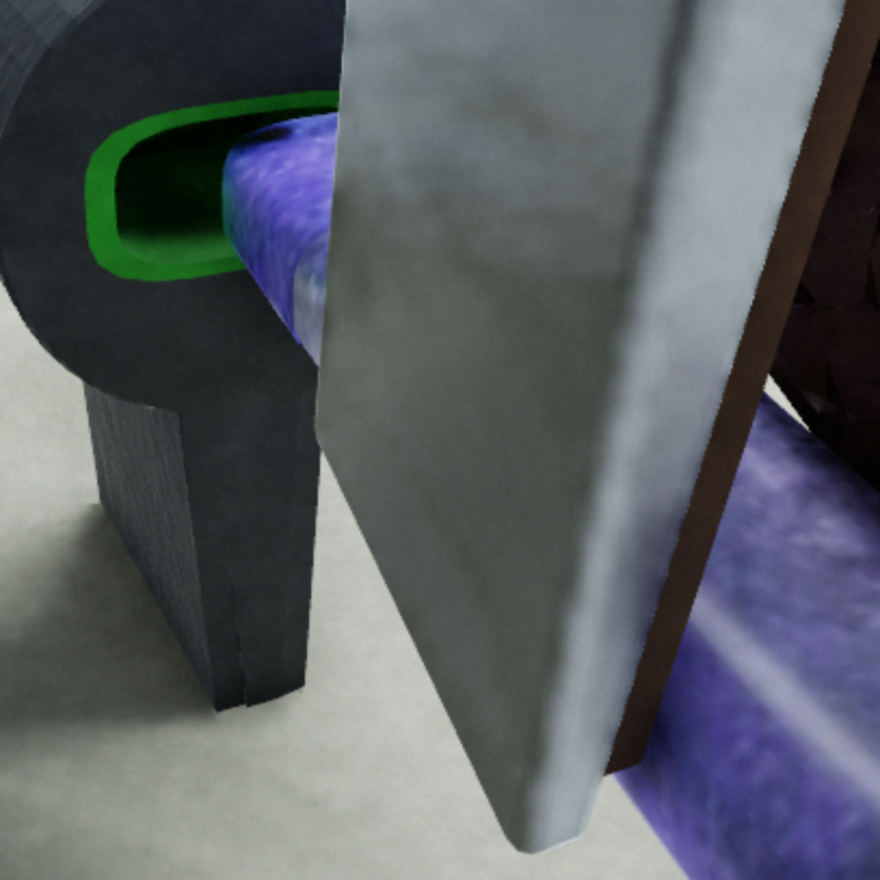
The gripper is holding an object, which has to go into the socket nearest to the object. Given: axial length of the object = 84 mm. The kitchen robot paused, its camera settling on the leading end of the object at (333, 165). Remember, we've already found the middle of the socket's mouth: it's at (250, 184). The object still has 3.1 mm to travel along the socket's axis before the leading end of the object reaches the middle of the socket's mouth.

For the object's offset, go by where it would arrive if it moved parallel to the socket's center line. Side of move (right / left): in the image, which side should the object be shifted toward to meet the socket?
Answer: Left
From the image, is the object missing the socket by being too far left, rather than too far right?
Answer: No
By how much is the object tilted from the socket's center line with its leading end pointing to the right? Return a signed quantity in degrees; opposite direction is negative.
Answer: 0.4
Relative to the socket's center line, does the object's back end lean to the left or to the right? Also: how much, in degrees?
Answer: left, 0.4 degrees
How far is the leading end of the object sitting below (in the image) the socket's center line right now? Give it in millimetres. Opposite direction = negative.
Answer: -1.5
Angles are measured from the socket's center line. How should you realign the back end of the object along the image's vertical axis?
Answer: Tilt it up
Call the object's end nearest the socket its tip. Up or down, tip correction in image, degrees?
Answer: Down 5.3°
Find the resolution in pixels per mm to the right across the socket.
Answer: 12.1
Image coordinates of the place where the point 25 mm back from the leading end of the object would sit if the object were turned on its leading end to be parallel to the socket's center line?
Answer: (469, 279)
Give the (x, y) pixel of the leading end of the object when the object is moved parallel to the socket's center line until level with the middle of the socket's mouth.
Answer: (320, 153)
